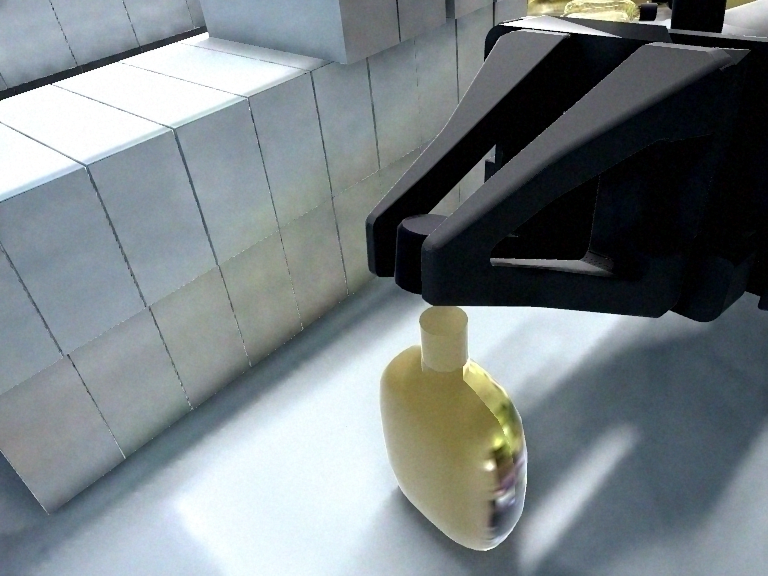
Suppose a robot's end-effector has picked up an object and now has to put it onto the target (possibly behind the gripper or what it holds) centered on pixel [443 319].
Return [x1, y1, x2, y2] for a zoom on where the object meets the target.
[360, 220, 530, 390]
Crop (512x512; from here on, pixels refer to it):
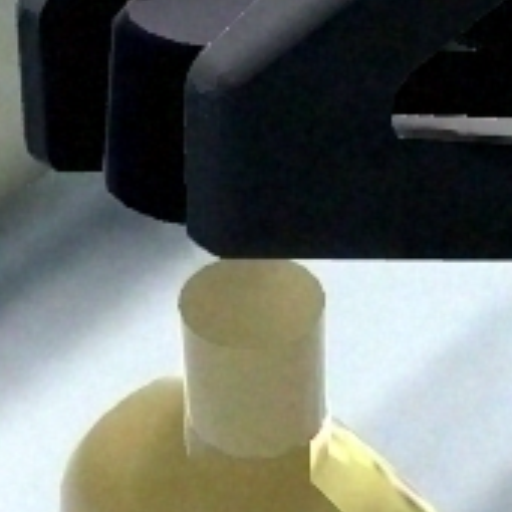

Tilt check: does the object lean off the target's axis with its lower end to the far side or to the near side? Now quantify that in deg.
near side, 10.7 degrees

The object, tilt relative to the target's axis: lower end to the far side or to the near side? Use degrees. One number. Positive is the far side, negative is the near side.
-10.7

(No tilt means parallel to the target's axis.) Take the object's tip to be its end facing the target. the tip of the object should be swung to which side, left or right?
right

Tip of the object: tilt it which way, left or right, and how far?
7.8° to the right

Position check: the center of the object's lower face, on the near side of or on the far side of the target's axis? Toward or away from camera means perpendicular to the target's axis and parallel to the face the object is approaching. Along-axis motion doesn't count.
far side

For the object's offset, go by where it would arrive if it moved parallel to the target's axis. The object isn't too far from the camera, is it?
Yes, it is.
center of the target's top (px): (251,300)
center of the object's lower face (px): (203,187)
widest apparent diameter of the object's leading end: 202 px
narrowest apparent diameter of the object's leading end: 89 px
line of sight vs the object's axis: 63.7 degrees
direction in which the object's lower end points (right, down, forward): [-0.04, 0.89, 0.45]
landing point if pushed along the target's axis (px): (210,295)
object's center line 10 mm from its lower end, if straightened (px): (195,76)
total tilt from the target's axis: 13.2 degrees
